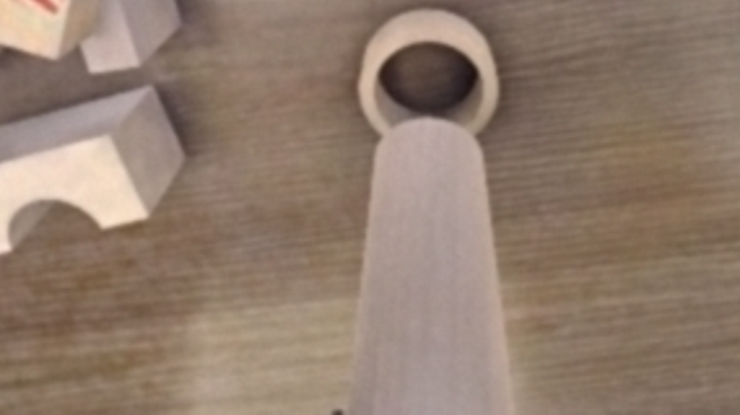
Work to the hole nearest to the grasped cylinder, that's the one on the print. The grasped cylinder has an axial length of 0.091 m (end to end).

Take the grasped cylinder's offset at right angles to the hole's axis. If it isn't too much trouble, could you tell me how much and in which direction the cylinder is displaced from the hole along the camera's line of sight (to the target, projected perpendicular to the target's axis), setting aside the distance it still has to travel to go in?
13.5 mm away from the camera
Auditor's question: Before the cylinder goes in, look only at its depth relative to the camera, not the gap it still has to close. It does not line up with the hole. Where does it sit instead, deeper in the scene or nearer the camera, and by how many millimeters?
Deeper in the scene, 13.5 mm
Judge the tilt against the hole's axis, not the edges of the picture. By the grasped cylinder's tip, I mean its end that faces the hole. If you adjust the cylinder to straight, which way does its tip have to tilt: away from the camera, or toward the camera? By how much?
Away from the camera, 8 degrees
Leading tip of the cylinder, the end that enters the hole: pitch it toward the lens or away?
Away
